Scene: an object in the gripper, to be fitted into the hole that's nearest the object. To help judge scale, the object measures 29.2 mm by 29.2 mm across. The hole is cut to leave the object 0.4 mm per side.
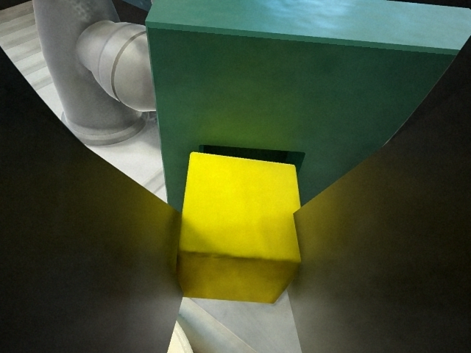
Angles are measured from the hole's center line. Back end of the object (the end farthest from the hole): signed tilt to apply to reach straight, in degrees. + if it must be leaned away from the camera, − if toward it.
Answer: -2°
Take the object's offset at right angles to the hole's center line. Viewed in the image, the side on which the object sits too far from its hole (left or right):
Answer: Left
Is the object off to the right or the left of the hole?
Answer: It's off to the left.
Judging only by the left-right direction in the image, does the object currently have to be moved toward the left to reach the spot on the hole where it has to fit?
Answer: No
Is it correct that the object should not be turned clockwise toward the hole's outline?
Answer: Yes
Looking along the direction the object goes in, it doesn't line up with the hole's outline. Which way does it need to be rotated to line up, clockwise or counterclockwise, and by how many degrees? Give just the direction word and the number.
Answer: counterclockwise 5
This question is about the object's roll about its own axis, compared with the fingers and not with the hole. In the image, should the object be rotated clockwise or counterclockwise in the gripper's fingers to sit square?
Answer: counterclockwise
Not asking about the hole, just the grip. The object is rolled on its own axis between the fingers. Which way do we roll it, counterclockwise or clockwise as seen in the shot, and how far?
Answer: Counterclockwise, 10°
